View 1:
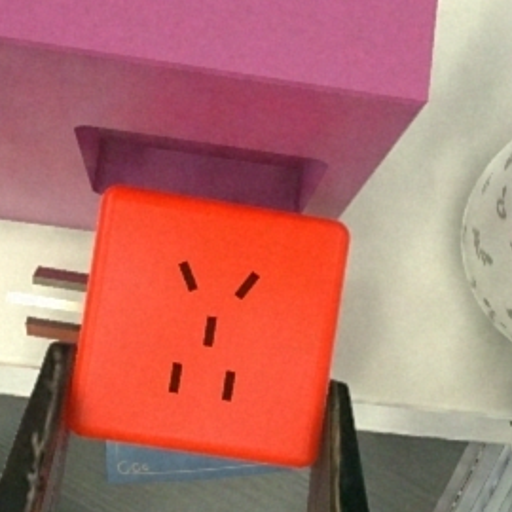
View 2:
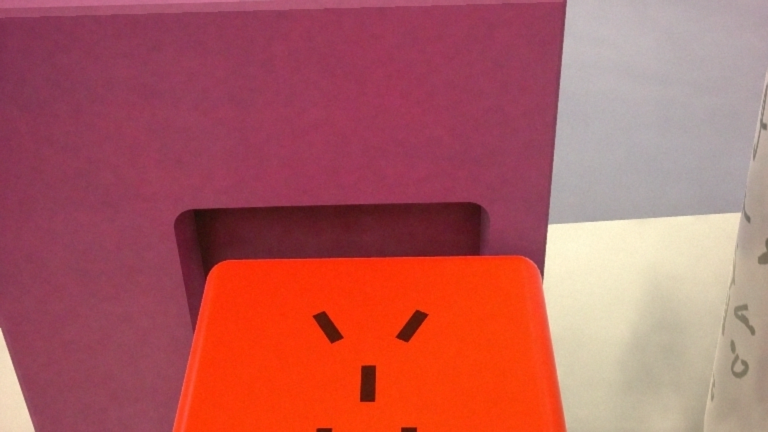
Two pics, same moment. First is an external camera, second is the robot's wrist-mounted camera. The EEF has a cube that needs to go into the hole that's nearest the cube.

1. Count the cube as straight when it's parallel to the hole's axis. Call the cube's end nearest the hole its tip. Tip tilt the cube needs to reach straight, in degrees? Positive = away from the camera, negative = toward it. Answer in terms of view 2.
+7°
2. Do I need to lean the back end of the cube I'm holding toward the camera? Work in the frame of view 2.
Yes.
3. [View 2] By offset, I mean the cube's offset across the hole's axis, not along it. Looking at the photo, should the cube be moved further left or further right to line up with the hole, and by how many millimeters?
Further left, 8 mm
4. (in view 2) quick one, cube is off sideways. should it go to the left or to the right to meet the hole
to the left
